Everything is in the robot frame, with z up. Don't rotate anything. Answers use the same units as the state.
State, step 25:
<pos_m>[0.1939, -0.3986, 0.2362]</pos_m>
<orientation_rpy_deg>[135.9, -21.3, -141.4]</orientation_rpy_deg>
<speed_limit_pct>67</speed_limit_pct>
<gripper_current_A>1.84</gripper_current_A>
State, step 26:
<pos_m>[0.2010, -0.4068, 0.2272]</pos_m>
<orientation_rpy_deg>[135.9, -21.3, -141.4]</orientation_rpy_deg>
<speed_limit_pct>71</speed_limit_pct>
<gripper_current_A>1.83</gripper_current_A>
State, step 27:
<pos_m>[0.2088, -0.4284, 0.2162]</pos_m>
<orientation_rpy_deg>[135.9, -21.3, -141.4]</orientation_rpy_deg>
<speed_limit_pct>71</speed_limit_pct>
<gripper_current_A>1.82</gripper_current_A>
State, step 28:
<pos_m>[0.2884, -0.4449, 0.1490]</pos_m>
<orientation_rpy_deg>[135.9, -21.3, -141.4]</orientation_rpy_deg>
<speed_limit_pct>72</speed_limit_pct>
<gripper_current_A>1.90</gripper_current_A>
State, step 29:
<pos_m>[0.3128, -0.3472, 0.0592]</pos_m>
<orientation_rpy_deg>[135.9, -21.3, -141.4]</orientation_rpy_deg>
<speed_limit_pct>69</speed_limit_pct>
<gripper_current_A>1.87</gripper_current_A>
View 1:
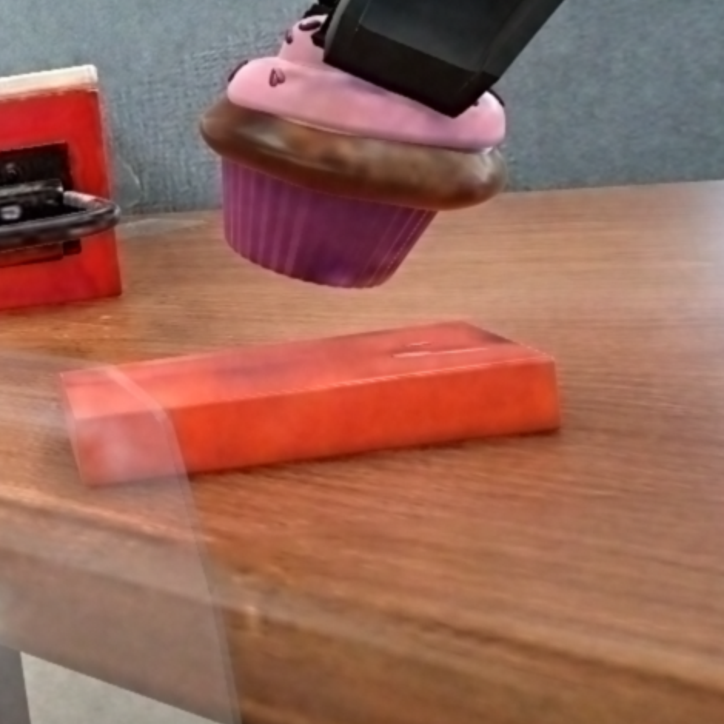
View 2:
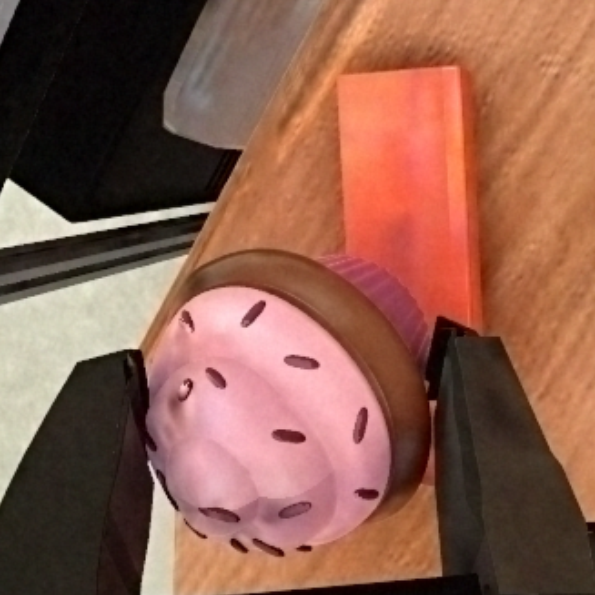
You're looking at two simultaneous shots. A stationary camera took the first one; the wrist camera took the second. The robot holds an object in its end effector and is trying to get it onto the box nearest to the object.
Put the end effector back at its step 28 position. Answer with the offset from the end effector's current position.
[-0.0244, -0.0977, 0.0898]
